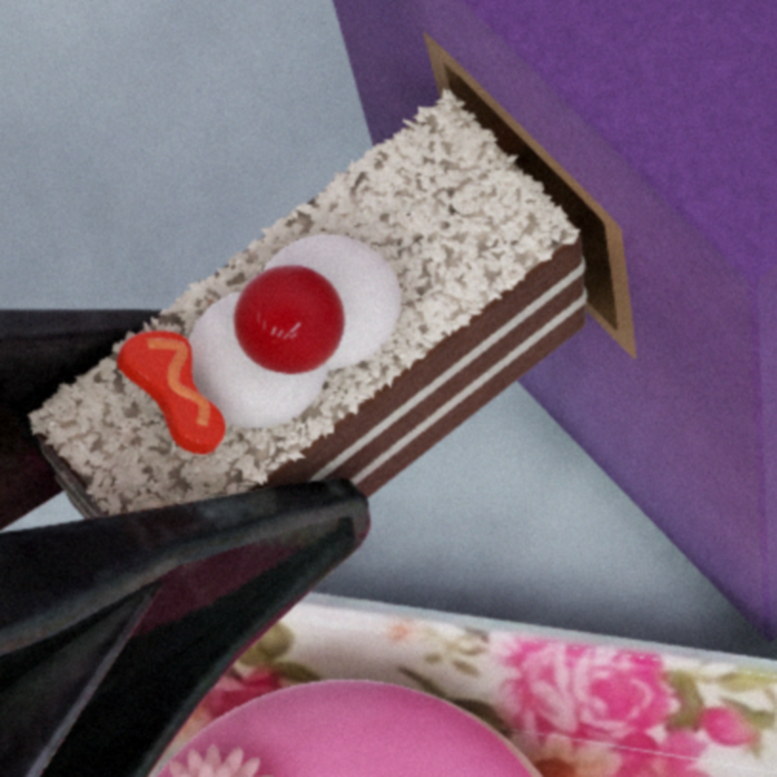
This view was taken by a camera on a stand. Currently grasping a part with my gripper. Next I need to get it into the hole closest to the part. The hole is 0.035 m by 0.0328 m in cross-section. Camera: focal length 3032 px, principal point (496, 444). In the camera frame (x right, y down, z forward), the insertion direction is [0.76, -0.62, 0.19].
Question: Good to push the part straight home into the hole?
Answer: No. Twist the part 3 degrees counterclockwise, as seen from its tail end. Then guide it straight in.
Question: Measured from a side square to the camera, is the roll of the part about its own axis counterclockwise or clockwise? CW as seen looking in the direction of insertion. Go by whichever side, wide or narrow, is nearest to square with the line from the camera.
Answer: counterclockwise
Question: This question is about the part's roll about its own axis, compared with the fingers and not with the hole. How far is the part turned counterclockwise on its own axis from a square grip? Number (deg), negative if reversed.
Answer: -7
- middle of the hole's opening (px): (533, 200)
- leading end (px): (523, 204)
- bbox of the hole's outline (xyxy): [443, 60, 619, 334]
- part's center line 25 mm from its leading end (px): (381, 314)
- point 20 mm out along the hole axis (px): (421, 290)
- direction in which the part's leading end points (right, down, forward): [0.77, -0.61, 0.20]
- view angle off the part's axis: 75 degrees
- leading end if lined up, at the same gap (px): (525, 206)
